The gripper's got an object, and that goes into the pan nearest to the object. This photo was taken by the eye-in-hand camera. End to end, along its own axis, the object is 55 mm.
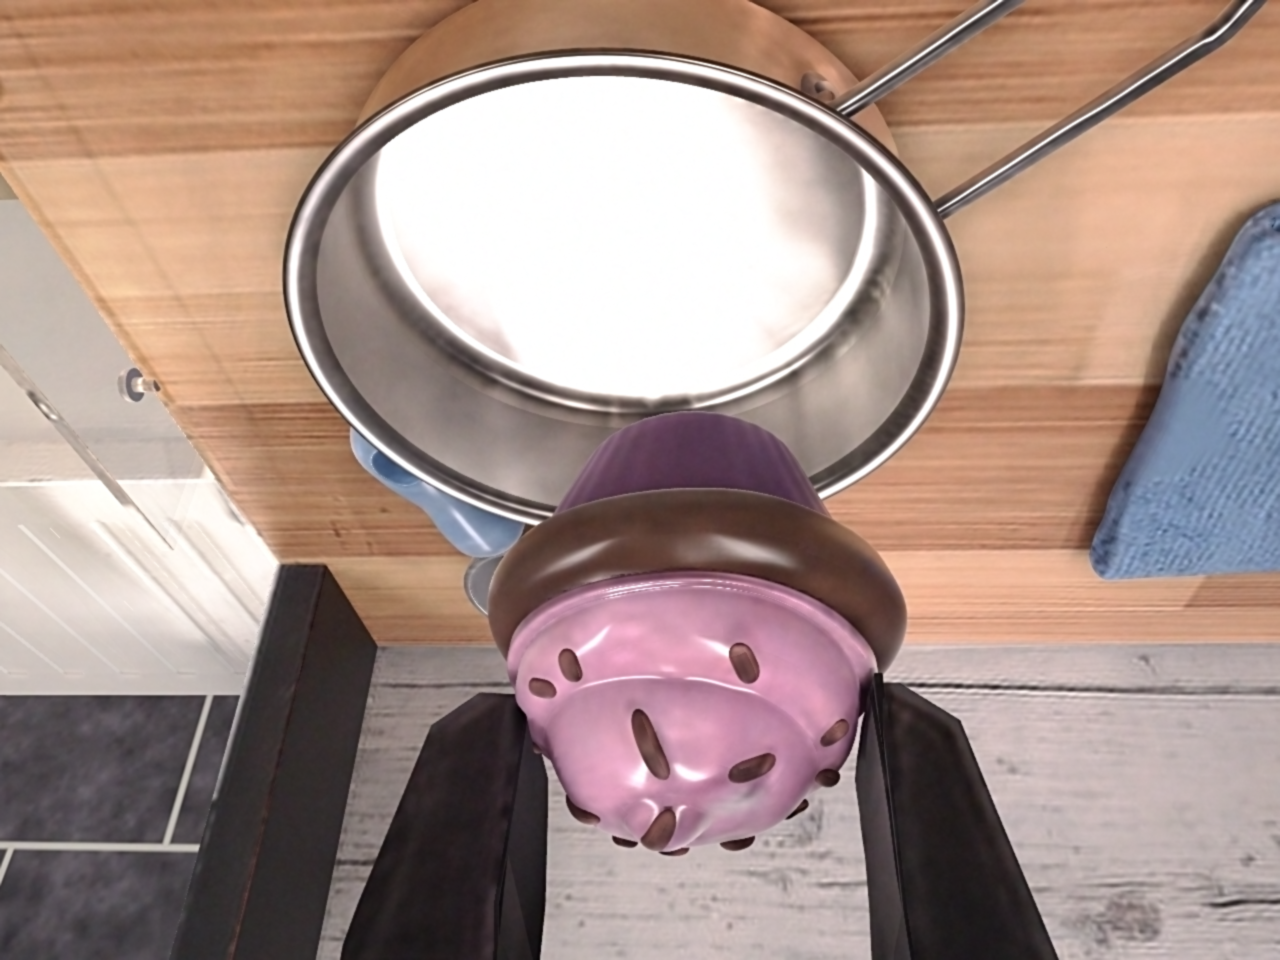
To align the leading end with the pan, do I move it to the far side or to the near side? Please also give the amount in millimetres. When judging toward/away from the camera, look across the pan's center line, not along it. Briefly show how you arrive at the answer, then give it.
Leading end at (690, 476), pan at (615, 356)
Gap along the axis ≈ 18.3 mm
Pushed straight in, it lands at (691, 379)
Its miss has a component of 20.7 px to the far side
Scale that way ≈ 4.43 px/mm
Offset = 20.7 / 4.43 = 4.7 mm
=> near side, 4.7 mm
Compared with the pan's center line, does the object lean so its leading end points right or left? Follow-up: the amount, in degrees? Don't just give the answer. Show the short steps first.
Leading end at (690, 476)
50 mm back along its center line: (693, 825)
If it were straight, that would be at (688, 832)
The difference has a component of 3.3 px right
At about 8.85 px/mm, that's 3.3 / 8.85 = 0.4 mm
Its tail end leans asin(0.4 / 50) = 0° that way
=> 0 deg
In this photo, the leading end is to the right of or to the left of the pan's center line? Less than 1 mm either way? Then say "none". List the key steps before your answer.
Leading end at (690, 476), pan at (615, 356)
Gap along the axis ≈ 18.3 mm
Pushed straight in, it lands at (691, 379)
Its miss has a component of 76.4 px right
Scale that way ≈ 6.61 px/mm
Offset = 76.4 / 6.61 = 11.6 mm
=> right
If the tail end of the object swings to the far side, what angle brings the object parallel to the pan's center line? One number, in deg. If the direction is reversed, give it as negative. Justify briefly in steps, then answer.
If it were straight, the object would be seen about 54° from end-on
It's seen about 51° from end-on
Its tail end leans 54 - 51 = 3° to the near side, so its leading end points to the far side
=> 3
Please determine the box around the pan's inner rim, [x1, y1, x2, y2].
[310, 81, 931, 523]
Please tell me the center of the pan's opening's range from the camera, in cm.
15.3 cm
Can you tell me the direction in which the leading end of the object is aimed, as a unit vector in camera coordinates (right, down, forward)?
[0.03, -0.78, 0.62]
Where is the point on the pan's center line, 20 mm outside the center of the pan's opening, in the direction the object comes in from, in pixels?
(608, 463)
